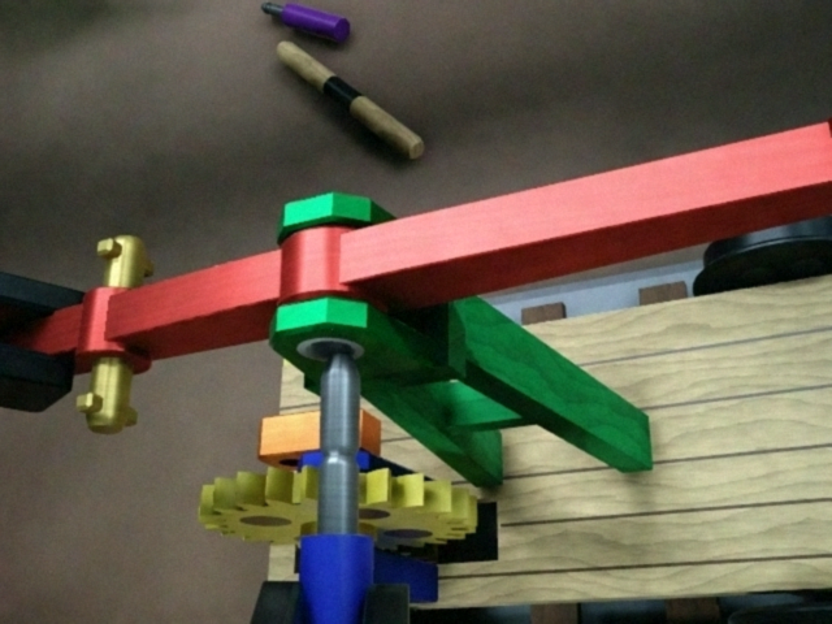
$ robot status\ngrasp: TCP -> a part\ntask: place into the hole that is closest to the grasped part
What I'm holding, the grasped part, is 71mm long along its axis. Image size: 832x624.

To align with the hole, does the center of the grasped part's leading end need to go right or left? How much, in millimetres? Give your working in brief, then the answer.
Leading end at (341, 357), hole at (330, 349)
Gap along the axis ≈ 1.2 mm
Pushed straight in, it lands at (341, 350)
Its miss has a component of 10.7 px right
Scale that way ≈ 5.61 px/mm
Offset = 10.7 / 5.61 = 1.9 mm
So: left, 1.9 mm

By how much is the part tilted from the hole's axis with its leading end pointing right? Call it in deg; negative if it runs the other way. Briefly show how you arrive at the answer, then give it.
Leading end at (341, 357)
30 mm back along its center line: (337, 528)
If it were straight, that would be at (334, 526)
The difference has a component of 3.7 px right
At about 5.97 px/mm, that's 3.7 / 5.97 = 0.6 mm
Its rear end leans asin(0.6 / 30) = 1° that way, so its leading end points left
So: -1

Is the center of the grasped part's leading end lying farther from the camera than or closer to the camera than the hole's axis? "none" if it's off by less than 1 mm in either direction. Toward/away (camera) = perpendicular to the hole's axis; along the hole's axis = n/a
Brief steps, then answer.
Leading end at (341, 357), hole at (330, 349)
Gap along the axis ≈ 1.2 mm
Pushed straight in, it lands at (341, 350)
Its miss has a component of 0.7 px farther from the camera
Scale that way ≈ 1.97 px/mm
Offset = 0.7 / 1.97 = 0.4 mm
So: none

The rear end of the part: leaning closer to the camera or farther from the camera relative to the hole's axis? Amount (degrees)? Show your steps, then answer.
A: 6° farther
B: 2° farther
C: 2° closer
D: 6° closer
Leading end at (341, 357)
30 mm back along its center line: (337, 528)
If it were straight, that would be at (334, 526)
The difference has a component of 3.4 px farther from the camera
At about 1.11 px/mm, that's 3.4 / 1.11 = 3.1 mm
Its rear end leans asin(3.1 / 30) = 6° that way, so its leading end points closer to the camera
So: A
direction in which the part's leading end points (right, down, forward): [0.00, -0.96, 0.29]
